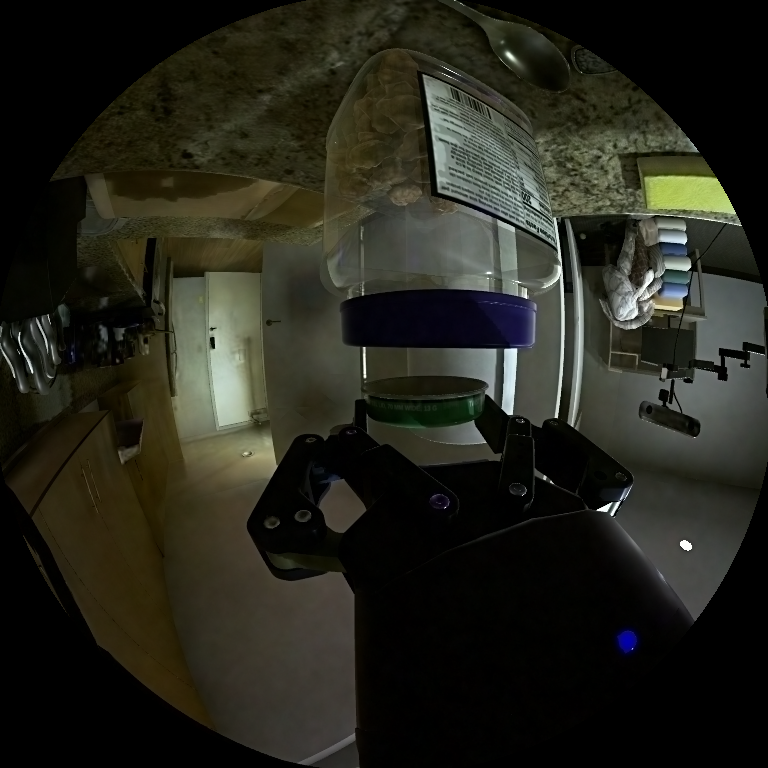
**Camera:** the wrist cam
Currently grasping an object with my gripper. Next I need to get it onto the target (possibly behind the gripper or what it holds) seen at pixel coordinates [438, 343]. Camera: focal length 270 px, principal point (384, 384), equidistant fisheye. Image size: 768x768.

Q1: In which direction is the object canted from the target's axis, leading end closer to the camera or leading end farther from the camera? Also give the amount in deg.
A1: farther, 1°

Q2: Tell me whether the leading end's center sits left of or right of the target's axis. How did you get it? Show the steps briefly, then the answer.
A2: Leading end at (424, 383), target at (438, 343)
Gap along the axis ≈ 22.9 mm
Pushed straight on, it lands at (424, 344)
Its miss has a component of 13.7 px left
Scale that way ≈ 1.7 px/mm
Offset = 13.7 / 1.7 = 8.1 mm
=> left

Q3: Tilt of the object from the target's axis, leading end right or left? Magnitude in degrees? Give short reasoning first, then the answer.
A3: Leading end at (424, 383)
10 mm back along its center line: (424, 400)
If it were straight, that would be at (424, 400)
The difference has a component of 0.5 px right
At about 1.69 px/mm, that's 0.5 / 1.69 = 0.3 mm
Its tail end leans asin(0.3 / 10) = 2° that way, so its leading end points left
=> left, 2°

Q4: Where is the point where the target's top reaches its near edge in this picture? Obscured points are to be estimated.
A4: (441, 348)

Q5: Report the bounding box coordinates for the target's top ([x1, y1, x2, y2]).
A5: [343, 341, 533, 349]

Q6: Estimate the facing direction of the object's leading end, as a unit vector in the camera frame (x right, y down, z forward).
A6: [-0.04, -0.99, -0.15]
